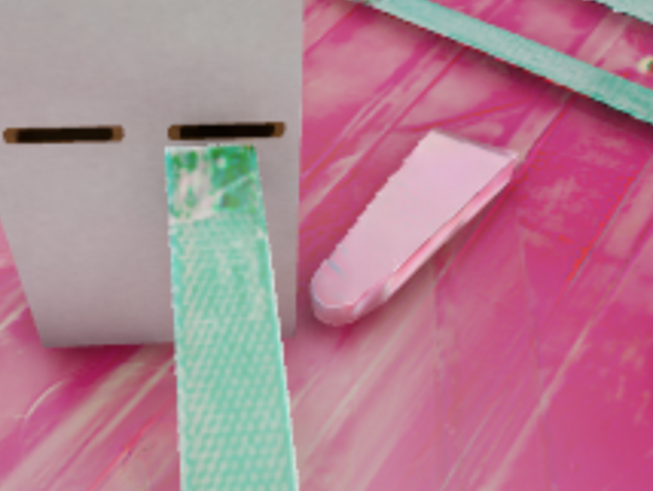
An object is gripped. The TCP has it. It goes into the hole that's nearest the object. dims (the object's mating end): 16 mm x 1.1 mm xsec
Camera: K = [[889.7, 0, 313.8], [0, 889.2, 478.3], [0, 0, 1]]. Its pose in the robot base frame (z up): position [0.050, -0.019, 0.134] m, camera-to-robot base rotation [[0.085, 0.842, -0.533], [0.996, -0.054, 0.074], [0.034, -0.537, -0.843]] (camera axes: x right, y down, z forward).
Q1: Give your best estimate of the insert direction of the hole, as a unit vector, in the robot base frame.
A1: [-1.00, 0.00, 0.00]
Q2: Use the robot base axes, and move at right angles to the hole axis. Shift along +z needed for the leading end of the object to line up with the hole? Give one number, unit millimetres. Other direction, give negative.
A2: -6.0
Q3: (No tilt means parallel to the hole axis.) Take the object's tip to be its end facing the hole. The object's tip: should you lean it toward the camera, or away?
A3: away
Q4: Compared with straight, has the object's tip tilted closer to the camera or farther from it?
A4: Closer to the camera.
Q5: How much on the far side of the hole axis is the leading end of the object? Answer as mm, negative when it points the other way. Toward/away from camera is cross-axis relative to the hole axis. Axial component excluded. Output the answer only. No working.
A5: -5.9
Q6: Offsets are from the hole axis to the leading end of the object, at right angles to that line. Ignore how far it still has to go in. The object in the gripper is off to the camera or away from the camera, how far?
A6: To the camera, 5.9 mm.
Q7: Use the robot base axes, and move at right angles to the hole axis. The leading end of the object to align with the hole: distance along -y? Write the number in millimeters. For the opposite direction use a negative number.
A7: -2.9
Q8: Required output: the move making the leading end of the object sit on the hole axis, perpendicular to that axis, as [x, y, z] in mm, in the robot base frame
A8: [0.0, 2.9, -6.0]
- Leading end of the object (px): (210, 147)
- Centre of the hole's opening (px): (226, 131)
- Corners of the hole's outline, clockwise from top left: (177, 125), (274, 123), (274, 136), (179, 139)
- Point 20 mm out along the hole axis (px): (230, 204)
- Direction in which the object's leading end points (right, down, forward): [-0.09, -0.87, 0.49]
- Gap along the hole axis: 12.5 mm
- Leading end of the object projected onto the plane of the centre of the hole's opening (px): (208, 102)
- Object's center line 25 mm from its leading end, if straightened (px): (214, 251)
